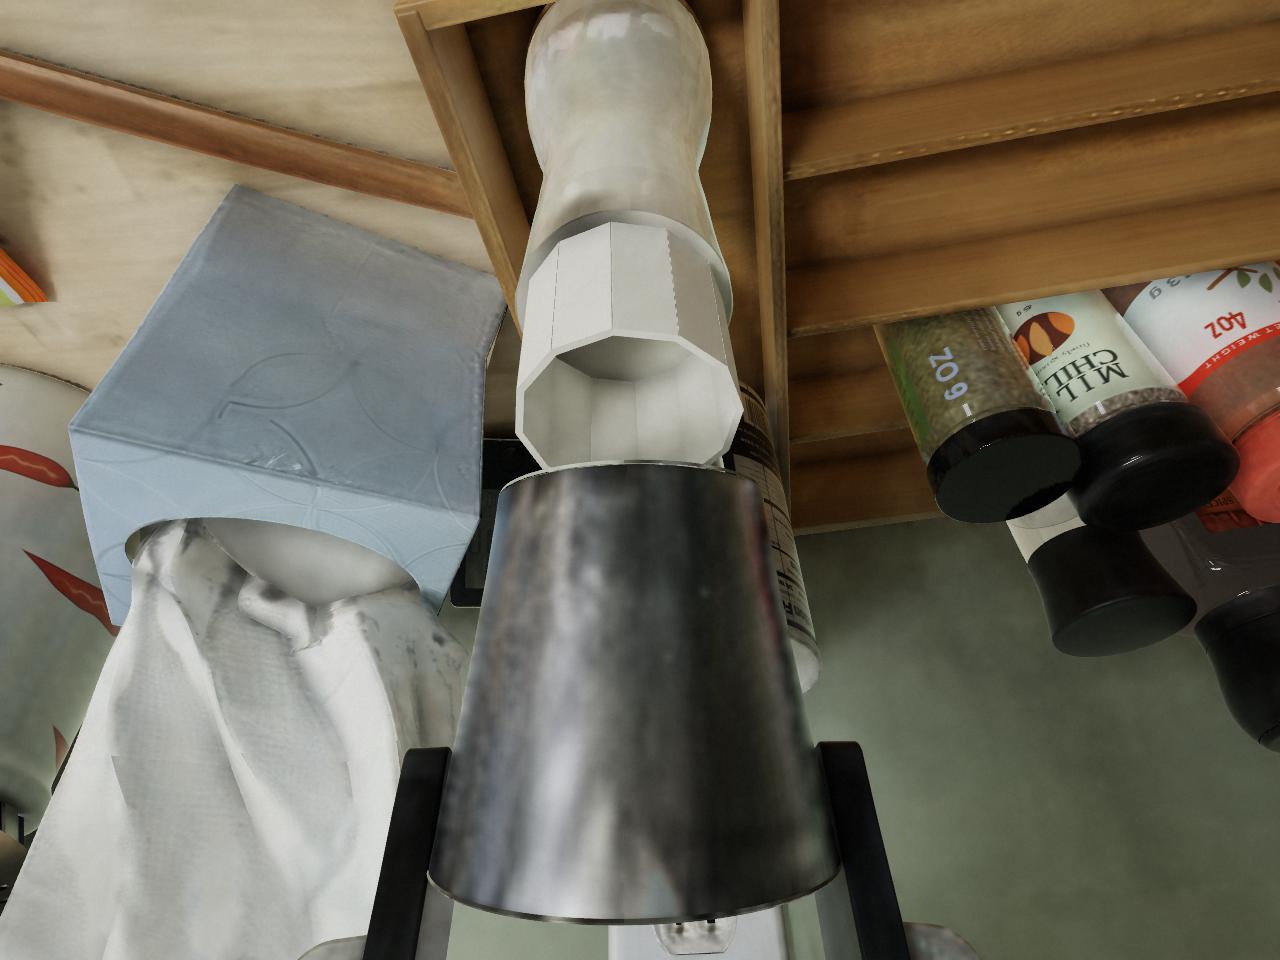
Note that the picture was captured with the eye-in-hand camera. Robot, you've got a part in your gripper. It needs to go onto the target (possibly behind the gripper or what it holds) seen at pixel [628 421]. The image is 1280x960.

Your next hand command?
Tilt the part's tail end 25° toward the viewer, pivoting on its leading end. Move the part 0.8 cm toward the viewer. Then push it straight on.
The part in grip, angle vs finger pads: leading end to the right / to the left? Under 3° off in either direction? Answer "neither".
neither
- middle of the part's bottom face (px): (630, 498)
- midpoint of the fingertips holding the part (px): (632, 730)
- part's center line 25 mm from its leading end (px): (633, 637)
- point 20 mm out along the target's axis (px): (631, 505)
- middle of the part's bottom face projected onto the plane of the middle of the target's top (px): (629, 451)
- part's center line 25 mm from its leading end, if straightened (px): (635, 618)
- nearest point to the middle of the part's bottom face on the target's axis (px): (630, 469)
